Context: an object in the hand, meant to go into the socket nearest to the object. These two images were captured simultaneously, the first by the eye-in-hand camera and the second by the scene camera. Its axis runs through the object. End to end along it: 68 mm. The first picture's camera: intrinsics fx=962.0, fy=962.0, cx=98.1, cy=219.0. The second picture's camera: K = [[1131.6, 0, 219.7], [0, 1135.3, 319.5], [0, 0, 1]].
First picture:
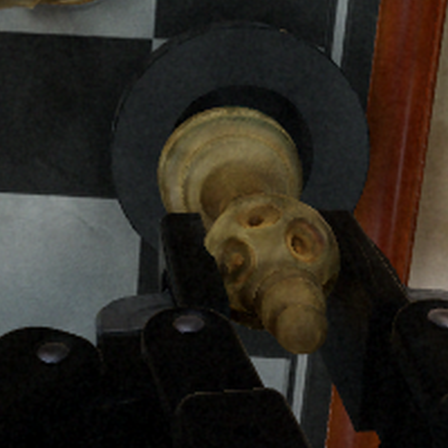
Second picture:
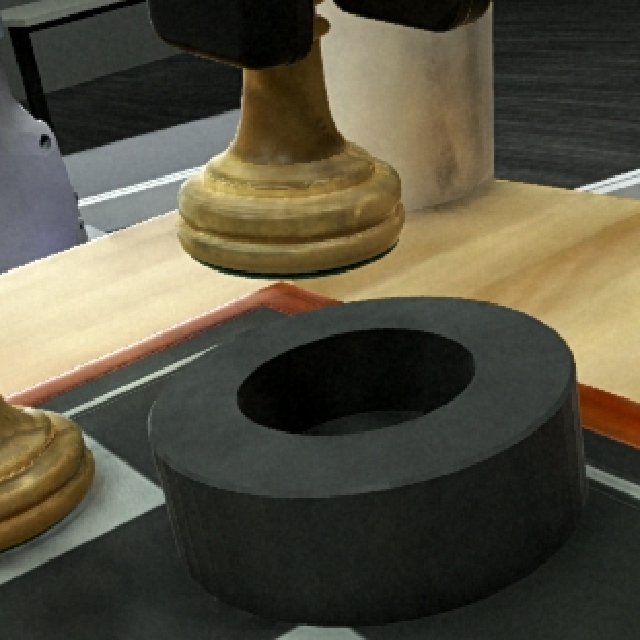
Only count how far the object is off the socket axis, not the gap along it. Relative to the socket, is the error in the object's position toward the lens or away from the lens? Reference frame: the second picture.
Toward the lens
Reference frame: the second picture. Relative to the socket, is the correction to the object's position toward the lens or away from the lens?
Away from the lens
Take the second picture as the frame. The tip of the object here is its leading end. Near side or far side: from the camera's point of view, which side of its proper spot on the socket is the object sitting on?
Near side
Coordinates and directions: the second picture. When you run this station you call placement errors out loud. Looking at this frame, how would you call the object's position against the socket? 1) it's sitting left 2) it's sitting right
1
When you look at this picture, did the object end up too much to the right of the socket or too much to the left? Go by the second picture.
left
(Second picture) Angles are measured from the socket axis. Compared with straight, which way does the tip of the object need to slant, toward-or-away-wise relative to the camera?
Toward the camera
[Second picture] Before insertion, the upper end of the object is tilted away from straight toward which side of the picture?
Right
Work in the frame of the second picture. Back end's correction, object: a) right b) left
b
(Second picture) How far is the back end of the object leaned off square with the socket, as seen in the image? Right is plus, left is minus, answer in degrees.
8°
